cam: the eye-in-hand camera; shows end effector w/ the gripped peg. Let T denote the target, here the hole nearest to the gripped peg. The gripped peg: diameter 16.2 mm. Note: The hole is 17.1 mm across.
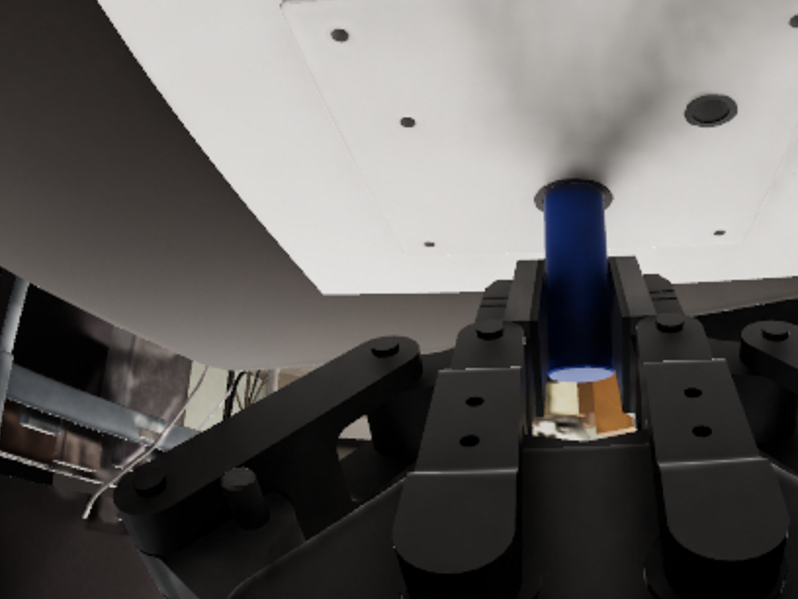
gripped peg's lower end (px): (573, 196)
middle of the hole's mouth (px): (573, 200)
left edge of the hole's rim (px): (542, 201)
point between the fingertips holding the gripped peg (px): (578, 306)
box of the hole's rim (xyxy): [542, 183, 605, 215]
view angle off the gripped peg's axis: 61 degrees
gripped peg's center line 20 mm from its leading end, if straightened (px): (576, 263)
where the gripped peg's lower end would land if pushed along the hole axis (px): (573, 195)
